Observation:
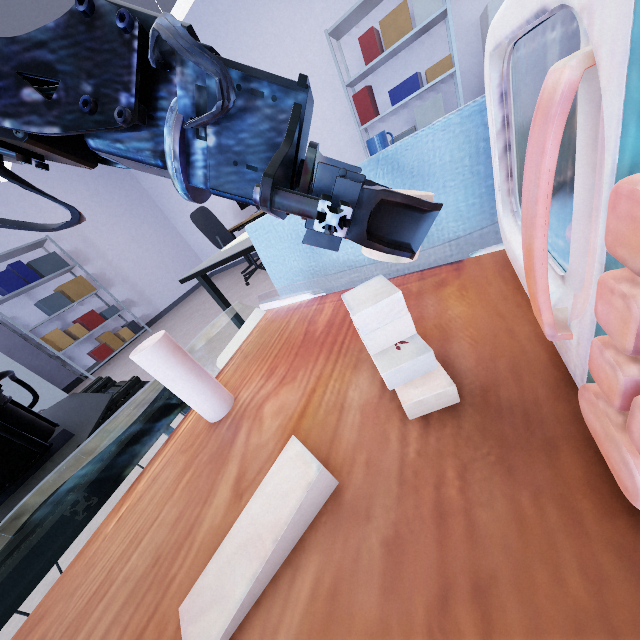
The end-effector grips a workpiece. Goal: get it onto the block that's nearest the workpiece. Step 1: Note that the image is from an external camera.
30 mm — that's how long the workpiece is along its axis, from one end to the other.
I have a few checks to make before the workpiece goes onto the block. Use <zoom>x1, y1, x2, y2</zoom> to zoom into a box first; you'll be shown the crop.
<zoom>320, 110, 570, 360</zoom>
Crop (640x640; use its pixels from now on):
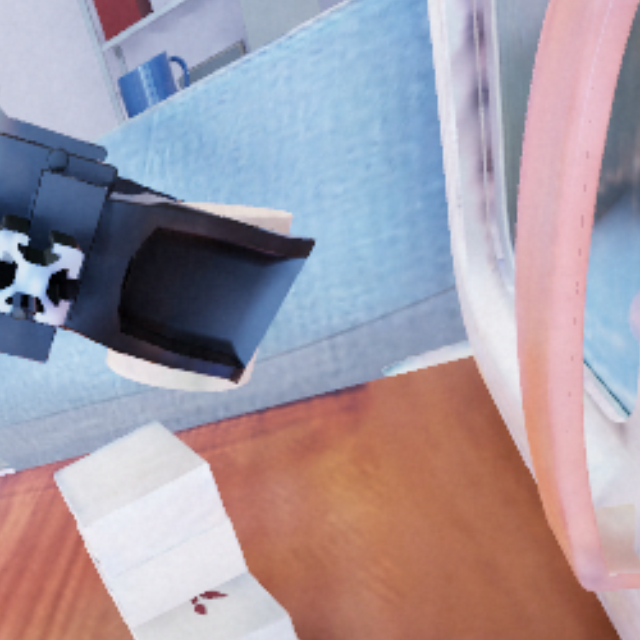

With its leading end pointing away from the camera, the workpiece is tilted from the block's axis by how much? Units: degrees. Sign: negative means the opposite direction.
-1.8

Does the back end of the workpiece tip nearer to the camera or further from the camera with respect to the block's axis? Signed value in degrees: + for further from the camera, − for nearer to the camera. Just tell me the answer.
1.8
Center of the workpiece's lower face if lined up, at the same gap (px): [93, 404]
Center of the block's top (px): [122, 468]
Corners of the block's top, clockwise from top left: [51, 473], [155, 418], [209, 463], [82, 528]
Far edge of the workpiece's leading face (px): [163, 348]
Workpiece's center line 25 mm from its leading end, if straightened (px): [135, 252]
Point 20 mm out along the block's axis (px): [89, 394]
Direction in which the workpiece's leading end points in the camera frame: [-0.04, 0.84, 0.54]
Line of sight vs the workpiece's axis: 74.4 degrees

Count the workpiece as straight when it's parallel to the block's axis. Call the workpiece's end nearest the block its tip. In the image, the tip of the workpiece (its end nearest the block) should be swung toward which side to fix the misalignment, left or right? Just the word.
right

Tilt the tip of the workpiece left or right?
Right

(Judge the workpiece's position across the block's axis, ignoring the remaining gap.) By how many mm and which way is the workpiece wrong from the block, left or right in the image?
19 mm right

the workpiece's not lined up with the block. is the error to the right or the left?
to the right
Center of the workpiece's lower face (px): [176, 368]
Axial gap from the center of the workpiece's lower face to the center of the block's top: 18 mm
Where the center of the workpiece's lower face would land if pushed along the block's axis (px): [201, 437]
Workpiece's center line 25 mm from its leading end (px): [202, 236]
